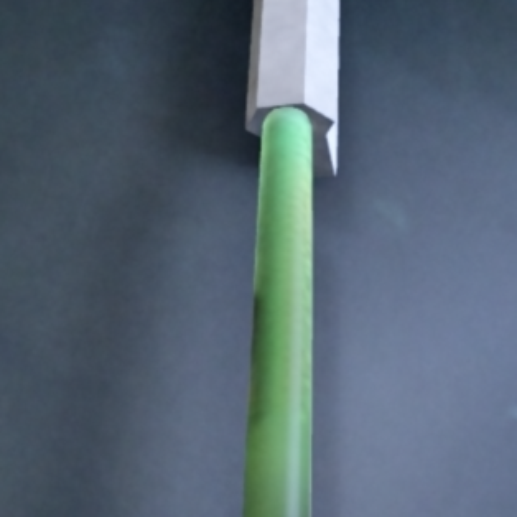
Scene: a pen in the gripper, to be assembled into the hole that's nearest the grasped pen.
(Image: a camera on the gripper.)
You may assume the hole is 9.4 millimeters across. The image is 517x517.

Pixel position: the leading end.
x=287, y=117
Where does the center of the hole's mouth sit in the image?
x=290, y=125
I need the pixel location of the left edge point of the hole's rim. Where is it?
x=264, y=124
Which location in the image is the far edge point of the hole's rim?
x=289, y=138
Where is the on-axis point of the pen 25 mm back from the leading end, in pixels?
x=284, y=234
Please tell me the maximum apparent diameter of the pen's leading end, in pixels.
45
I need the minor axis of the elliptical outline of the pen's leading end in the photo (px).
27
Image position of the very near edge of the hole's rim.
x=291, y=111
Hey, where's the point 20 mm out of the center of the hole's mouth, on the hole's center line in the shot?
x=286, y=219
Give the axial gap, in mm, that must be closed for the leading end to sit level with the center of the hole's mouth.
4 mm
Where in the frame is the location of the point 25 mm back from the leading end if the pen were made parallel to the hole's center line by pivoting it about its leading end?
x=282, y=243
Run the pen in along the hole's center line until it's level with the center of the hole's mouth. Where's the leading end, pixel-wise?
x=288, y=100
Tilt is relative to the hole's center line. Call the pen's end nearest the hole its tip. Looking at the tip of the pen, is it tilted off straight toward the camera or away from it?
Away
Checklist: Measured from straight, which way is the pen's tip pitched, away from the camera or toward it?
The tip is pitched 7° away from the camera.
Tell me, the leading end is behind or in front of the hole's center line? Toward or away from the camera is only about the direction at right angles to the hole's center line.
In front
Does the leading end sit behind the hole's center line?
No
